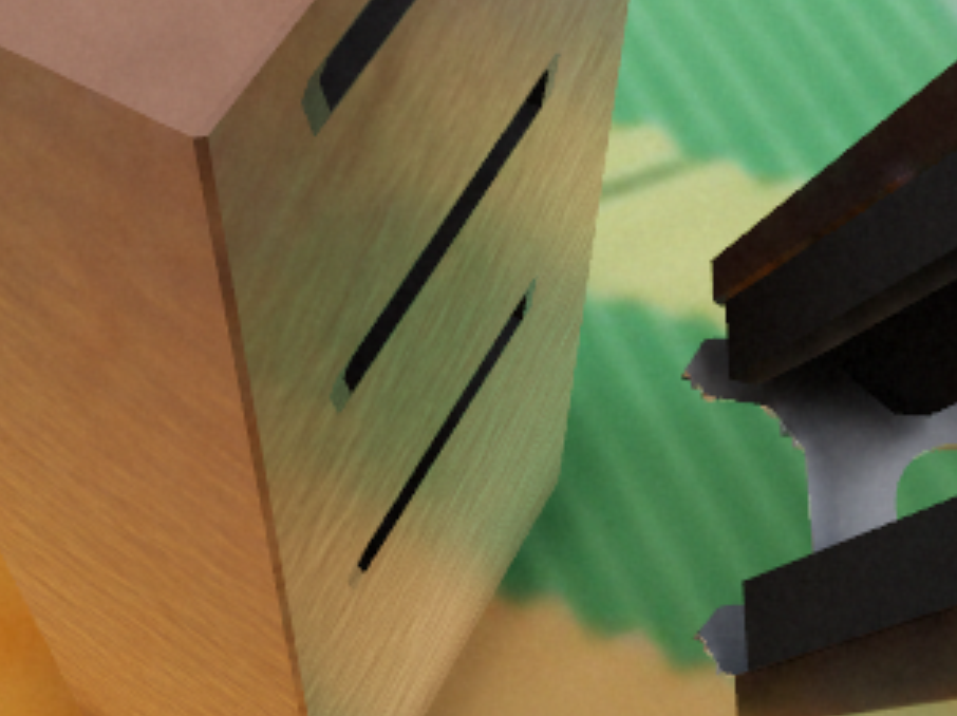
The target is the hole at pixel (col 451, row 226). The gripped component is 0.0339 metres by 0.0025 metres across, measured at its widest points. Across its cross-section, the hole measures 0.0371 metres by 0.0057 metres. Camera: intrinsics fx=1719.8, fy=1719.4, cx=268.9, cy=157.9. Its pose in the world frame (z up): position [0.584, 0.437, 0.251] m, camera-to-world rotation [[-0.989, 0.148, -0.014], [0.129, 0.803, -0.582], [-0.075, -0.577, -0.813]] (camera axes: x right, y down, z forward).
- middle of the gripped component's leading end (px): (688, 499)
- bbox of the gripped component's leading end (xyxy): [678, 348, 700, 666]
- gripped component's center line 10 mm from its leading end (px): (801, 507)
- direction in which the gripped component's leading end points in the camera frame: [-1.00, -0.07, 0.02]
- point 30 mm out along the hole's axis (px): (773, 377)
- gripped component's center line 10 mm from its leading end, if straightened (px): (795, 553)
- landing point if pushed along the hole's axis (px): (421, 363)

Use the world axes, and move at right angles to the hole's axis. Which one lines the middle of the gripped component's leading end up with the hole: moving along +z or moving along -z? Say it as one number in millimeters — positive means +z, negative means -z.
16.6

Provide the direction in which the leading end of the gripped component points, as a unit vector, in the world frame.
[0.98, -0.19, 0.10]

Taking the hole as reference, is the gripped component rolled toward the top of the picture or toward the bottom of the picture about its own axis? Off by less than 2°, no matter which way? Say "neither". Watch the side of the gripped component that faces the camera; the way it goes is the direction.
down

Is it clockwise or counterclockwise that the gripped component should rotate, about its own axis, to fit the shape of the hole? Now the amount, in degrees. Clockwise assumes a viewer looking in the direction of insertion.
clockwise, 5°

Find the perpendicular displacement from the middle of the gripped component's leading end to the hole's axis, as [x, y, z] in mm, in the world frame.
[-3.5, -4.2, 16.6]

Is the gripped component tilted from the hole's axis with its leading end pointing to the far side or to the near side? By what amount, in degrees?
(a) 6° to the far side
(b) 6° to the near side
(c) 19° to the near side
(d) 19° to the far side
c

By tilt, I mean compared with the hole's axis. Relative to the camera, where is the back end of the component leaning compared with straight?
Away from the camera

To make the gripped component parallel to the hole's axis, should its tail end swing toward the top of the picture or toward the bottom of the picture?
down

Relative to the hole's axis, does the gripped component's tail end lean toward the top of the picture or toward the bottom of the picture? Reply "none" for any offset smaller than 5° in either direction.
up

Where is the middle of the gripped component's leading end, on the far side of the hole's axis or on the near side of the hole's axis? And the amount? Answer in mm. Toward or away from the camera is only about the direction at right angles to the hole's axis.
far side, 12.2 mm

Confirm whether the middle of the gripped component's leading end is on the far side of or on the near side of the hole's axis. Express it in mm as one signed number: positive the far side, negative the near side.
12.2
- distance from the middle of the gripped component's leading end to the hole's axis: 17.5 mm
